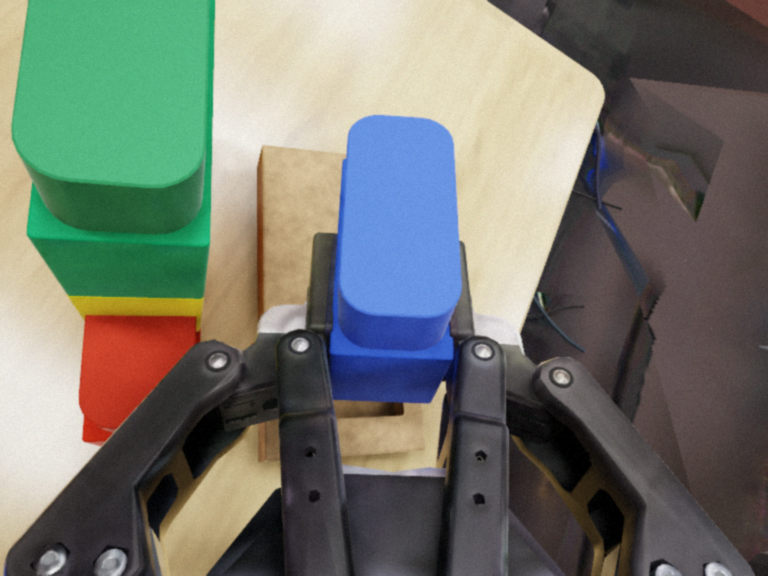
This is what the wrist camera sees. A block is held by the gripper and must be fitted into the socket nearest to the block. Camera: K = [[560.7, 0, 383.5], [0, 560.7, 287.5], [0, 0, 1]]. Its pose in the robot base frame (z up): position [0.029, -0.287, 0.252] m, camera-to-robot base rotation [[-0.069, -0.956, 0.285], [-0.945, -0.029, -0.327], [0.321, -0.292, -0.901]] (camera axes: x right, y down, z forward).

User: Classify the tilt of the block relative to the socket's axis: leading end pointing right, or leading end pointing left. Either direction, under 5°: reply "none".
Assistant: right

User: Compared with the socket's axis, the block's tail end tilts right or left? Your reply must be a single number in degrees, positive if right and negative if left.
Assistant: -14

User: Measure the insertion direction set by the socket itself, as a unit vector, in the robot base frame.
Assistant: [0.00, 0.00, -1.00]

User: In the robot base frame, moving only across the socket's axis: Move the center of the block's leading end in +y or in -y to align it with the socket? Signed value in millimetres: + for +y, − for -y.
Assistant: 1

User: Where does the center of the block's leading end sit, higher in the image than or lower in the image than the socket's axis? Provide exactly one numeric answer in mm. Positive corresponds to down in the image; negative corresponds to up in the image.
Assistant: 0

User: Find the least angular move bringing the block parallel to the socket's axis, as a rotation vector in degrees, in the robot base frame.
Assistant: [13, -11, 0]

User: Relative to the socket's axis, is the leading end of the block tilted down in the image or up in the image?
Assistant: down

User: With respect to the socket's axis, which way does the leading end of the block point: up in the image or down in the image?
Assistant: down

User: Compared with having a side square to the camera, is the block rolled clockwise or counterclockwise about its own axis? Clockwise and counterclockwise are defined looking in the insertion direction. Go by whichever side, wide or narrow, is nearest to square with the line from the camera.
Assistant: counterclockwise

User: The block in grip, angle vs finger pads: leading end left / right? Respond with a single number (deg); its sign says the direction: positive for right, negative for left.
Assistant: 0

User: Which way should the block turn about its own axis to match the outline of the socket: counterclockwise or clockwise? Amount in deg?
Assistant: 7° counterclockwise

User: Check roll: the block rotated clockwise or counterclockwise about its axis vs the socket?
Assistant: clockwise
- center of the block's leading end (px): (383, 309)
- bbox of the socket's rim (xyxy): [311, 248, 404, 419]
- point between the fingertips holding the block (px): (388, 262)
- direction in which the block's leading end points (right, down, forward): [-0.08, 0.47, 0.88]
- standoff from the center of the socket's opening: 30 mm
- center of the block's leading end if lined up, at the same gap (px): (381, 310)
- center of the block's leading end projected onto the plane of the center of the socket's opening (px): (358, 329)
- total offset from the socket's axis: 1 mm
